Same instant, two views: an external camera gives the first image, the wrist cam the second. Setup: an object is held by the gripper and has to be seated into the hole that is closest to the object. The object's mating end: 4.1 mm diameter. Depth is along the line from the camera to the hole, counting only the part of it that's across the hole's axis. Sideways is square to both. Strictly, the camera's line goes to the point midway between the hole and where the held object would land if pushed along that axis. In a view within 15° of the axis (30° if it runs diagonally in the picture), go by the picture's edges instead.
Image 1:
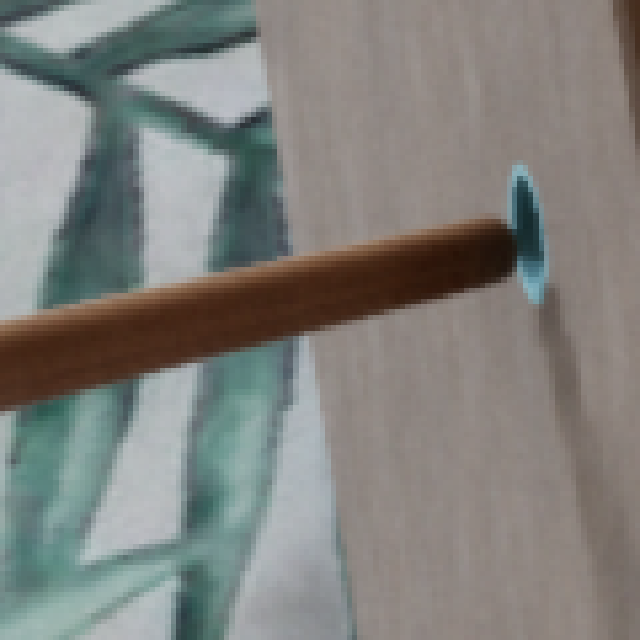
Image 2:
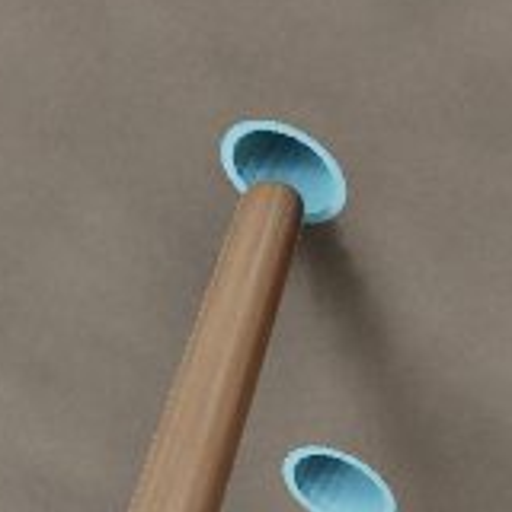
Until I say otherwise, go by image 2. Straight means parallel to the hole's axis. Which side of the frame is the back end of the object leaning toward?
Right
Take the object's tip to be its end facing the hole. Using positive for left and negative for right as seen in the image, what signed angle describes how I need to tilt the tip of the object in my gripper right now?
-12°
